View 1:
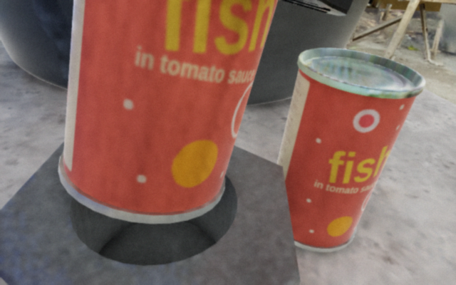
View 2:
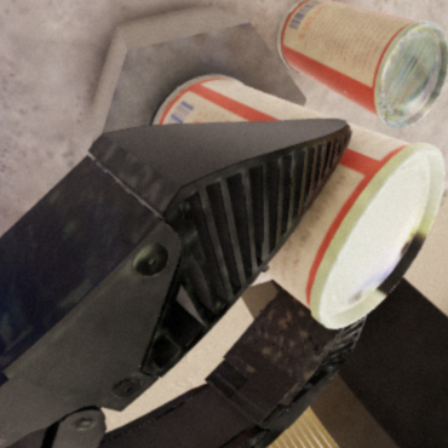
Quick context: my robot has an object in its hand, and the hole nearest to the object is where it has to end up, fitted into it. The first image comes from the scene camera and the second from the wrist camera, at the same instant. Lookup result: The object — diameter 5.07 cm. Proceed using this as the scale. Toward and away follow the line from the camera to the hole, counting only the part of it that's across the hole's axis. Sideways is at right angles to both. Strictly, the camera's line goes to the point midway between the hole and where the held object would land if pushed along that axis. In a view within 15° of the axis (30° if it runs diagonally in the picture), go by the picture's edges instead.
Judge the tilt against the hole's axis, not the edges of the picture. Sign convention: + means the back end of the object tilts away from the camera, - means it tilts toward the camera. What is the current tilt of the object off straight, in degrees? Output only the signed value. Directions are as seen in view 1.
+7
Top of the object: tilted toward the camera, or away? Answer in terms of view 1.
Away
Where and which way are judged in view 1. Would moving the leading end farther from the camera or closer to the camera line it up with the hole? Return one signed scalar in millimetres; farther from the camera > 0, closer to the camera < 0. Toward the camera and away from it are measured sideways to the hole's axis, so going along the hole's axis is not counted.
-3
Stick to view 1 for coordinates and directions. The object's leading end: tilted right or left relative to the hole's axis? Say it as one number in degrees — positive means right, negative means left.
-11
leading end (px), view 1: (147, 171)
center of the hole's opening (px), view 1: (158, 195)
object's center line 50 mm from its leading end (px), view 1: (178, 9)
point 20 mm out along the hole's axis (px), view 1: (157, 145)
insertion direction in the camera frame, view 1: [-0.10, 0.84, 0.54]
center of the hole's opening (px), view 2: (208, 132)
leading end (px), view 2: (207, 134)
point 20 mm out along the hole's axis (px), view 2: (224, 155)
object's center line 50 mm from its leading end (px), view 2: (290, 186)
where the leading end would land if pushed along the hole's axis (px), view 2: (201, 126)
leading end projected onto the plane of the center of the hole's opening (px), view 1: (148, 189)
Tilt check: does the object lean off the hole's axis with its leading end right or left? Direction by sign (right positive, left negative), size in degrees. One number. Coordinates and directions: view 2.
-13
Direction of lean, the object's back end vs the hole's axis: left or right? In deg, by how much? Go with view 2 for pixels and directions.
right, 13°
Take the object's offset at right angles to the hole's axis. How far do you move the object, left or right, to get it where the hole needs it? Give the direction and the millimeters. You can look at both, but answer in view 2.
1 mm right
